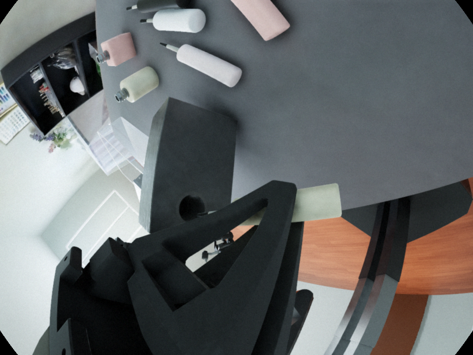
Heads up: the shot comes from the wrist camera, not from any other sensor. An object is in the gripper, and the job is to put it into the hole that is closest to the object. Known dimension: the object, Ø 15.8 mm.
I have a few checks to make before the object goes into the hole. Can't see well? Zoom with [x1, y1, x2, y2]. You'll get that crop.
[150, 170, 290, 310]
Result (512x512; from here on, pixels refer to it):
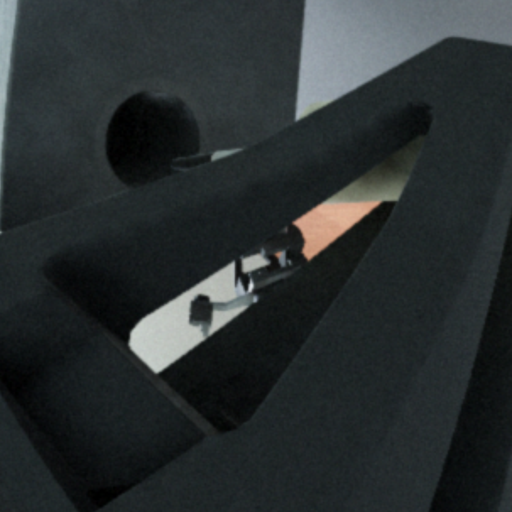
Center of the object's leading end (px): [173, 164]
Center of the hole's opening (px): [154, 142]
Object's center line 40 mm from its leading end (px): [374, 148]
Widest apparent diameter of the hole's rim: 104 px
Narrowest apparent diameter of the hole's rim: 94 px
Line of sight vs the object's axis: 47°
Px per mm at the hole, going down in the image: 4.9
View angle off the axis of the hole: 25°
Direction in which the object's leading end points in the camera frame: [-0.85, 0.17, 0.50]
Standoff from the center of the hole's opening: 17.5 mm
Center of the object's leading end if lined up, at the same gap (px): [194, 150]
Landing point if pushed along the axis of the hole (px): [135, 154]
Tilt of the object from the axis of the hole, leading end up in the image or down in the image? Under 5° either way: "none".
Down
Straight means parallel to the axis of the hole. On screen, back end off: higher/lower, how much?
Higher, 12°
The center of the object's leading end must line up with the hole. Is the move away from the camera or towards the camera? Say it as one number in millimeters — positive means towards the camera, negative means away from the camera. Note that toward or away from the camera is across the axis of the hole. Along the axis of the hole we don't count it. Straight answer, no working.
-3.4
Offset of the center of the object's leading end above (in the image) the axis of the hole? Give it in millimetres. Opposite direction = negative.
-3.3
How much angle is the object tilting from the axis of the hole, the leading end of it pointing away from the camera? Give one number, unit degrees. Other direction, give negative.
-19
